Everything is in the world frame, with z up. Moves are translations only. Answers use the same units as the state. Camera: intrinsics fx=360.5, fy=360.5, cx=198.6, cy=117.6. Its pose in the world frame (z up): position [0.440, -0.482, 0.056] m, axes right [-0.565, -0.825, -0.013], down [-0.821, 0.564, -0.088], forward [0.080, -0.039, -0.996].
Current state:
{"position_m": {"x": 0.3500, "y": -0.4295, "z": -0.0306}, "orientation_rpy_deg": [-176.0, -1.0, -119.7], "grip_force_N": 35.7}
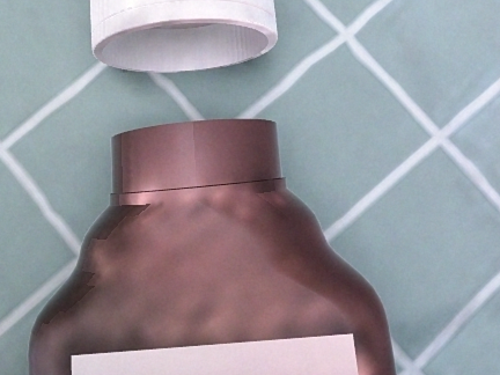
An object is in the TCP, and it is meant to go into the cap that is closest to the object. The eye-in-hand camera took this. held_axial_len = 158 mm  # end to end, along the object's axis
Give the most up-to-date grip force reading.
35.7 N
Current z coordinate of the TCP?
-0.0306
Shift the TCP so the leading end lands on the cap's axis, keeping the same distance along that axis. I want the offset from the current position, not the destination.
{"x": 0.0002, "y": 0.0003, "z": 0.0001}
